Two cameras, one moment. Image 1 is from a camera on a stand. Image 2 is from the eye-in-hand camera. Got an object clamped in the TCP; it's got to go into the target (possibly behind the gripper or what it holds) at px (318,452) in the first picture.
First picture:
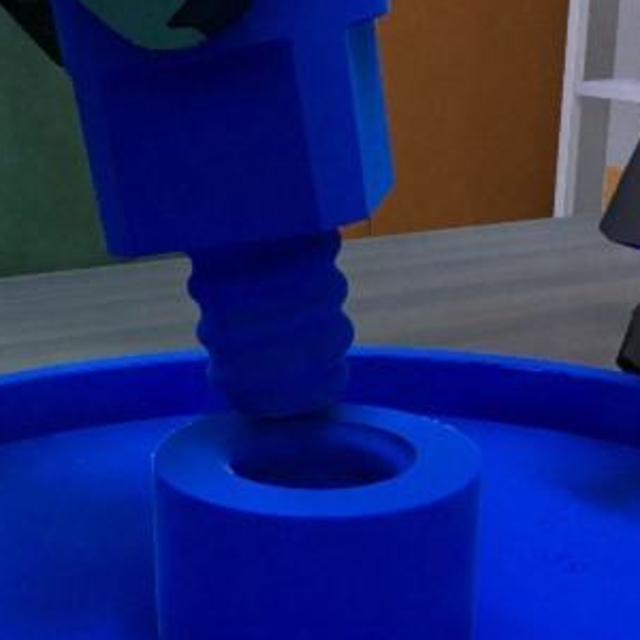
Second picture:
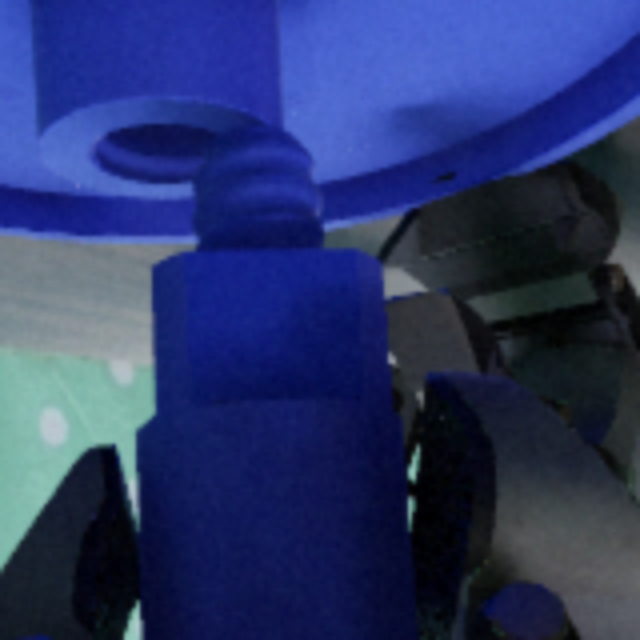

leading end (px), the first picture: [288, 398]
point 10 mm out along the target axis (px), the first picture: [319, 379]
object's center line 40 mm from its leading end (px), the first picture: [241, 114]
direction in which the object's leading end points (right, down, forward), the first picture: [0.18, 0.92, 0.33]
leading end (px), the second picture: [254, 151]
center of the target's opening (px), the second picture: [165, 157]
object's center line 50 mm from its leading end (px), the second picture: [268, 436]
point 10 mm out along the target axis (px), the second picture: [168, 213]
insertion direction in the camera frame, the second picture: [-0.05, -1.00, -0.03]
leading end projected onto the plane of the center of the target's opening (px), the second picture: [253, 139]
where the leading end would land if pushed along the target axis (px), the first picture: [288, 412]
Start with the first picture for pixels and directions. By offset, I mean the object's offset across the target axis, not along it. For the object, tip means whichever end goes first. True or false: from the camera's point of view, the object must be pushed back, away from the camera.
False
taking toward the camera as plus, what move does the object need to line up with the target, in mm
+16.5 mm
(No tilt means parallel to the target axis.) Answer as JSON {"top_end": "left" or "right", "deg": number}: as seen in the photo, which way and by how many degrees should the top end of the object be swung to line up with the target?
{"top_end": "right", "deg": 9}
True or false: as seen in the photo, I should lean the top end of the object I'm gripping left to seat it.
False
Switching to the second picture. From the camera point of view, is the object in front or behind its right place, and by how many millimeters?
In front, 6.6 mm
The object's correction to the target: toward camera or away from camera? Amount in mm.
Away from camera, 6.6 mm.
